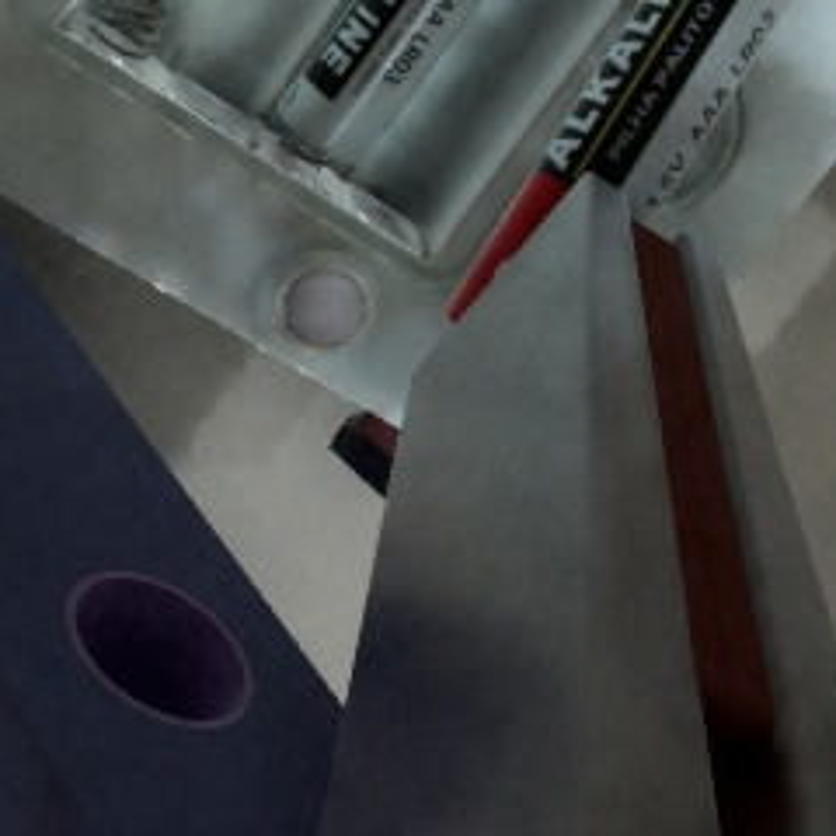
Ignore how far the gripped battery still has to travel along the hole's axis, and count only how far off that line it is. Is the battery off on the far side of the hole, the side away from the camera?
Yes
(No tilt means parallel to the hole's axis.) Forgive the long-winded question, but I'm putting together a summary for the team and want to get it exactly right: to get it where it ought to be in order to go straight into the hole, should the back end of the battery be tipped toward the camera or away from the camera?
Toward
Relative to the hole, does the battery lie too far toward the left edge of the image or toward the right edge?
It lies too far toward the right edge.
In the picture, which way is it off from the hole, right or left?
right
